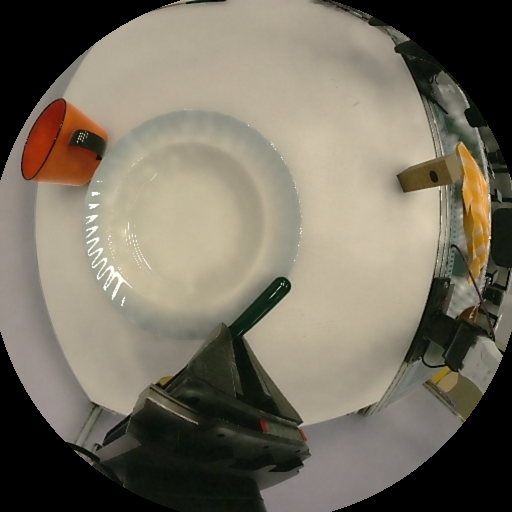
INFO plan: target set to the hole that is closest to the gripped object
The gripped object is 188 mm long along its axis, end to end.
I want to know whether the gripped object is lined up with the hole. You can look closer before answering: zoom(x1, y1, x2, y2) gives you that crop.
zoom(190, 110, 500, 420)
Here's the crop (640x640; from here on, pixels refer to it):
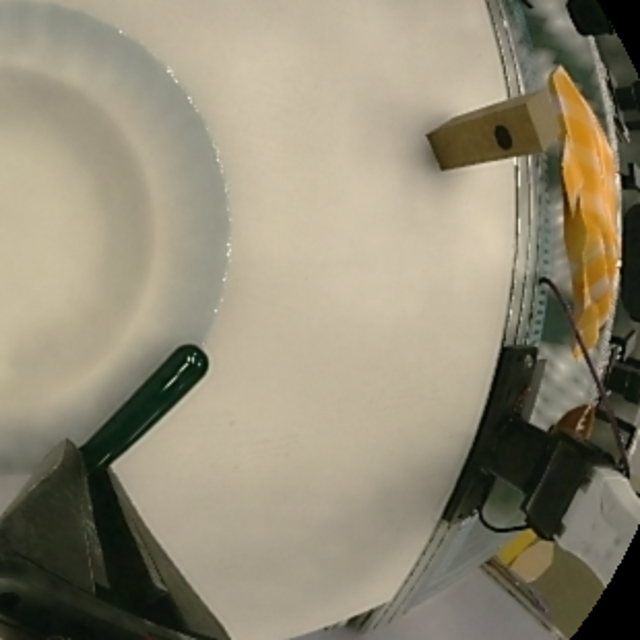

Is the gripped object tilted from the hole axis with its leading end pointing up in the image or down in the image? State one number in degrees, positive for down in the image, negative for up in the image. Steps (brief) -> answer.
Leading end at (202,349)
50 mm back along its center line: (101,449)
If it were straight, that would be at (79,420)
The difference has a component of 36.2 px down in the image
At about 2.81 px/mm, that's 36.2 / 2.81 = 12.9 mm
Its back end leans asin(12.9 / 50) = 15° that way, so its leading end points up in the image
Final answer: -15

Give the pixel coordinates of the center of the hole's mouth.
(503,137)

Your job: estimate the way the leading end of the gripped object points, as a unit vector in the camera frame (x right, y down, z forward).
[0.70, -0.71, 0.05]

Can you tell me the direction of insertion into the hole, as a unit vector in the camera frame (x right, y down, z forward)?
[0.86, -0.51, 0.00]

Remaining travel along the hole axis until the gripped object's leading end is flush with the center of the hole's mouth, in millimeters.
Unclear at this size: probably 211 to 239 mm. A closer look would help.

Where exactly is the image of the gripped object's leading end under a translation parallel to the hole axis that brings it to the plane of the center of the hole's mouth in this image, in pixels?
(502,137)
